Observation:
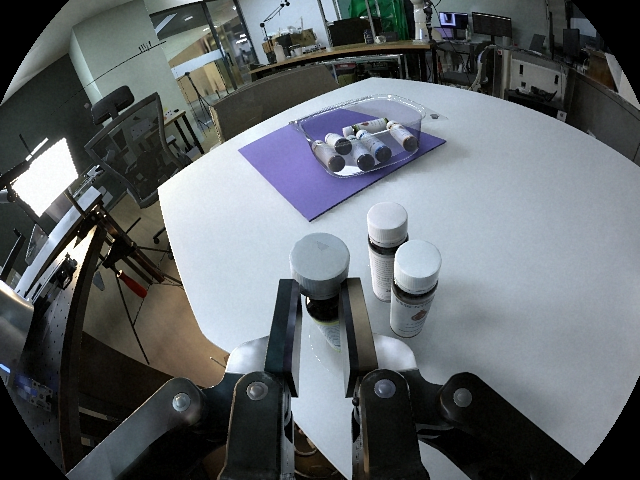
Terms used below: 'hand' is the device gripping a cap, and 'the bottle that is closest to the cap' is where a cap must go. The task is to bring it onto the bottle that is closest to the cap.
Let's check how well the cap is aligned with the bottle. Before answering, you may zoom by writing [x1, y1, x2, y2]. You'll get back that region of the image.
[250, 250, 350, 350]
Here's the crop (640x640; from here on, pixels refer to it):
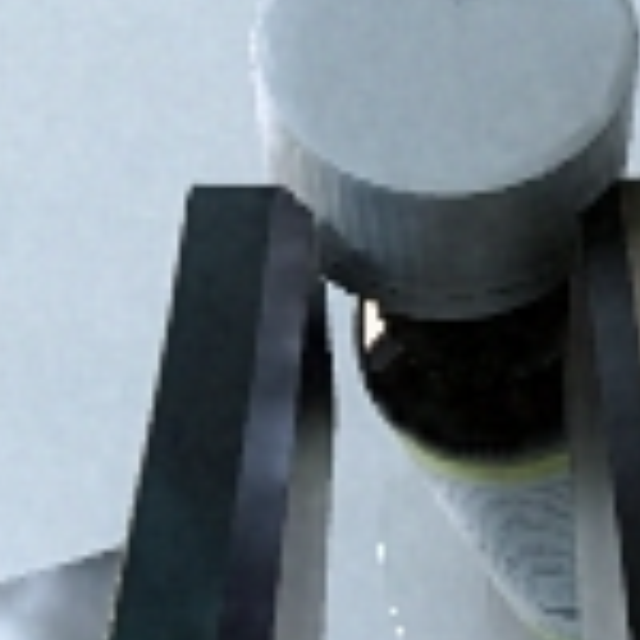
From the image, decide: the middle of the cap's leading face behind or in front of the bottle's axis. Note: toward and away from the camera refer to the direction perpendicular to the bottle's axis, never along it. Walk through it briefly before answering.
Leading end at (446, 163), bottle at (474, 255)
Gap along the axis ≈ 16.5 mm
Pushed straight on, it lands at (502, 290)
Its miss has a component of 43.8 px toward the viewer
Scale that way ≈ 12.06 px/mm
Offset = 43.8 / 12.06 = 3.6 mm
=> in front
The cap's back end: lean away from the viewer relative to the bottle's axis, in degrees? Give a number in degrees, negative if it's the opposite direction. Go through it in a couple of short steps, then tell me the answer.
Leading end at (446, 163)
10 mm back along its center line: (446, 68)
If it were straight, that would be at (405, 65)
The difference has a component of 15.4 px toward the viewer
At about 13.83 px/mm, that's 15.4 / 13.83 = 1.1 mm
Its back end leans asin(1.1 / 10) = 6° that way, so its leading end points away from the viewer
=> -6
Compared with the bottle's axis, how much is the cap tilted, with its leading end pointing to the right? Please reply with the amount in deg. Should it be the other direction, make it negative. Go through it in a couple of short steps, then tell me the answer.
Leading end at (446, 163)
10 mm back along its center line: (446, 68)
If it were straight, that would be at (405, 65)
The difference has a component of 36.7 px to the right
At about 17.97 px/mm, that's 36.7 / 17.97 = 2.0 mm
Its back end leans asin(2.0 / 10) = 12° that way, so its leading end points to the left
=> -12
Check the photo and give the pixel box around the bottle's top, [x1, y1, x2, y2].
[365, 160, 586, 356]
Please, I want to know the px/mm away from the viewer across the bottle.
11.8
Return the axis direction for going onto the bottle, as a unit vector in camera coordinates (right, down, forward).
[0.23, 0.65, 0.72]
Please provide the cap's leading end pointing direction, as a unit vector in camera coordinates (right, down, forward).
[0.00, 0.65, 0.76]
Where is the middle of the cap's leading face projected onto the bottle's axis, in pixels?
(417, 124)
